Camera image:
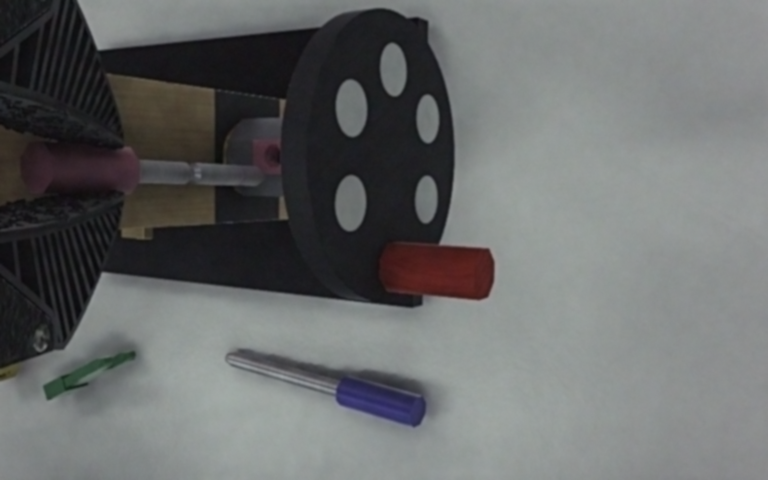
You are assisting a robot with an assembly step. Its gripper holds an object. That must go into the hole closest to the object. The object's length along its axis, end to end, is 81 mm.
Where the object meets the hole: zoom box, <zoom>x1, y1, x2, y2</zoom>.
<zoom>190, 120, 320, 250</zoom>
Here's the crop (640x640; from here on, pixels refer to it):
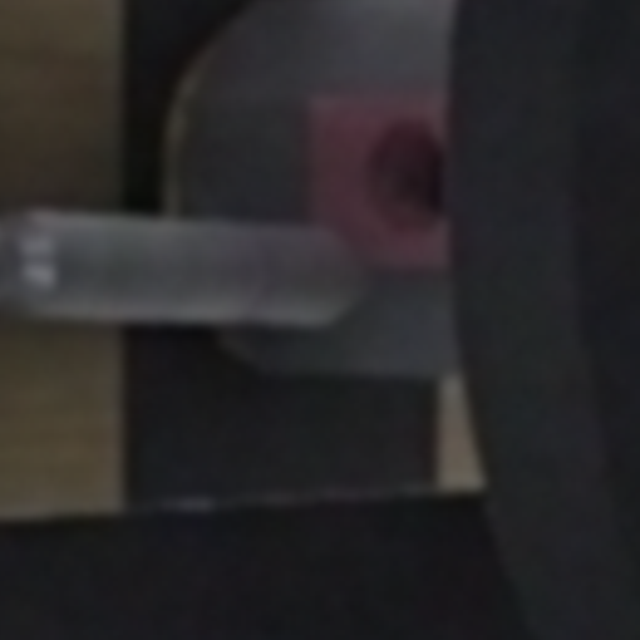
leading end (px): [354, 277]
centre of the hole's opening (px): [407, 181]
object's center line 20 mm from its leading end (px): [141, 269]
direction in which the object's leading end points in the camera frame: [0.51, -0.04, 0.86]
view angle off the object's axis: 39.6°
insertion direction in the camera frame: [0.52, -0.06, 0.85]
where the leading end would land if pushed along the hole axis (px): [384, 278]
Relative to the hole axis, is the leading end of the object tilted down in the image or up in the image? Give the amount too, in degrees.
1.0° down
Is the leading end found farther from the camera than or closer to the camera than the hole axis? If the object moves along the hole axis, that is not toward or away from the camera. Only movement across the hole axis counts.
farther
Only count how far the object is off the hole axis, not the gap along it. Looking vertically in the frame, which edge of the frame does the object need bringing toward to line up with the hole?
The top edge
